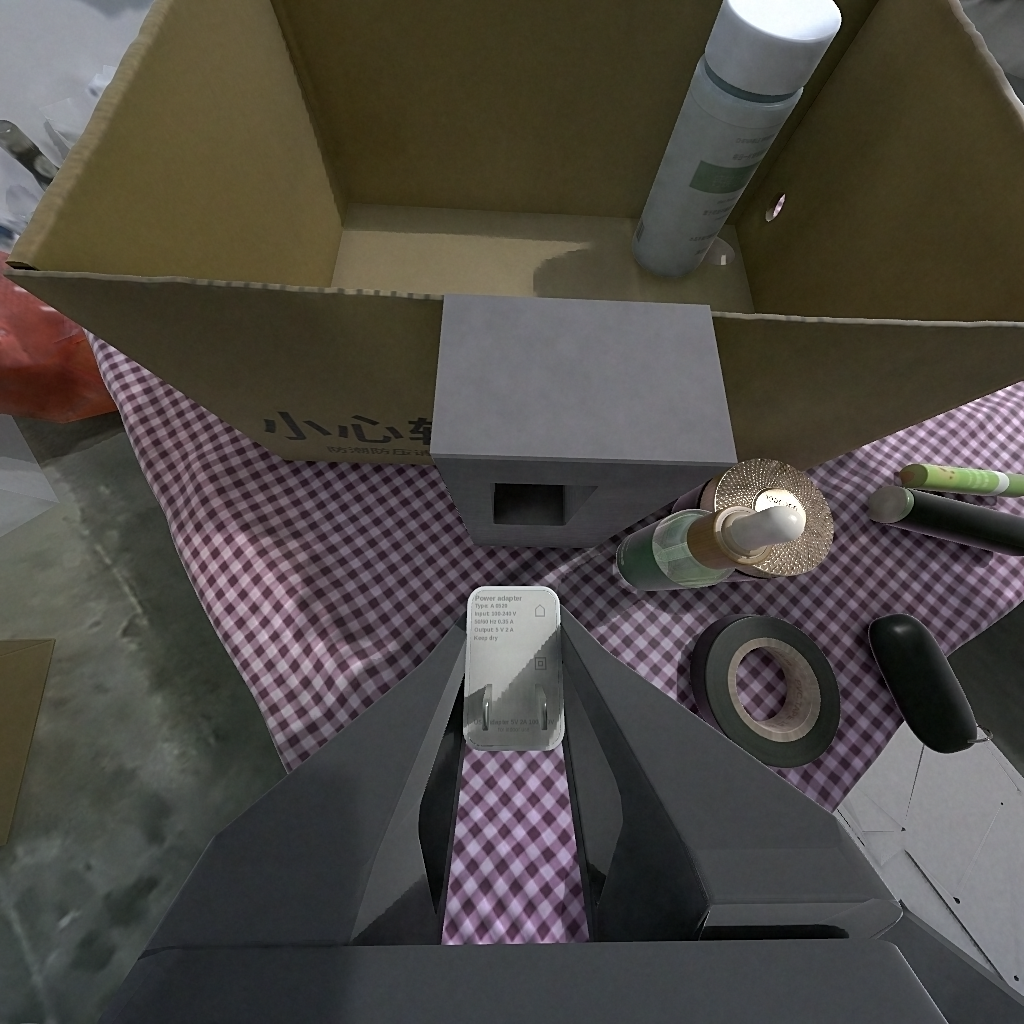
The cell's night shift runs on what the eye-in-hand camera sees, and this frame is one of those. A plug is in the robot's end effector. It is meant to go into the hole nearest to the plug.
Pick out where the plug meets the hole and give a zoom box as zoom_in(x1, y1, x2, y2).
zoom_in(320, 300, 740, 720)
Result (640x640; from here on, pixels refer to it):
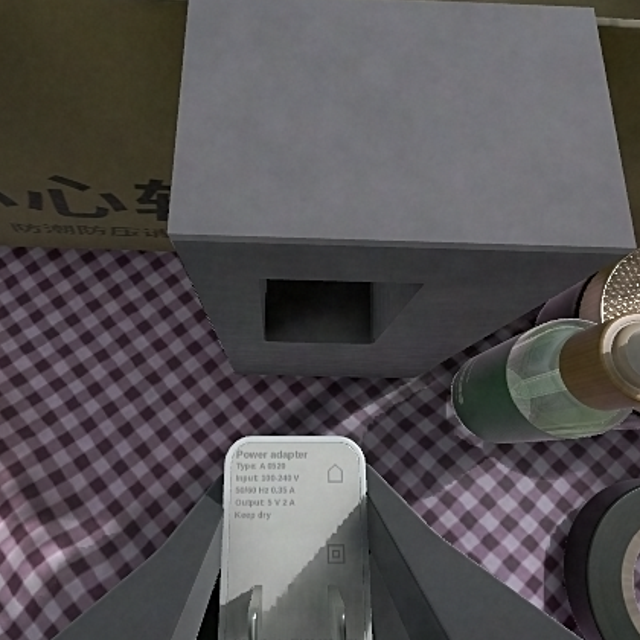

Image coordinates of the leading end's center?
(293, 441)

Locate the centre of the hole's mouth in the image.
(327, 318)

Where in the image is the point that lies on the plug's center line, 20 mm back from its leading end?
(293, 535)

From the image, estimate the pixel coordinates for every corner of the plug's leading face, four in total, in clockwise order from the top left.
(233, 435), (356, 435), (334, 445), (249, 445)

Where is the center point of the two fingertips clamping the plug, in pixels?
(293, 489)

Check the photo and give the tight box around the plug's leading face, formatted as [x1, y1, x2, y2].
[233, 435, 356, 445]

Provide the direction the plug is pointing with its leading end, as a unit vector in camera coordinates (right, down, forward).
[0.00, -0.96, 0.28]

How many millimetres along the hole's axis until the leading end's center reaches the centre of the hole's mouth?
24.3 mm

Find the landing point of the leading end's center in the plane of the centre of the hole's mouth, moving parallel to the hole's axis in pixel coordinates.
(295, 337)

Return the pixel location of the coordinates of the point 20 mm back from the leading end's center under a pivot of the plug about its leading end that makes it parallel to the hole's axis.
(291, 535)

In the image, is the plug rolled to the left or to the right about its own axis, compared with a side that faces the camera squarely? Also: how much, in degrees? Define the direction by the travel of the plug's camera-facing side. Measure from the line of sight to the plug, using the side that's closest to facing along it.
1° right

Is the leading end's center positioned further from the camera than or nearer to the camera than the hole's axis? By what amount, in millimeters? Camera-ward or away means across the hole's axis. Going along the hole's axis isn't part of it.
17.3 mm further

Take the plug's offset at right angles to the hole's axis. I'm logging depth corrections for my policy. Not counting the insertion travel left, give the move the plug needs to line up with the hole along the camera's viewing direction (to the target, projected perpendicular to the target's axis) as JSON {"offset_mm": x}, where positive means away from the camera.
{"offset_mm": -17.3}

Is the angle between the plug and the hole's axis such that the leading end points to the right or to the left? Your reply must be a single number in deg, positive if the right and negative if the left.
-1

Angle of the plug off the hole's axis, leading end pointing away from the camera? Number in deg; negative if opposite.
1

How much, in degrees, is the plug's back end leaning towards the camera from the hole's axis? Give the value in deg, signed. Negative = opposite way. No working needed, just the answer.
1
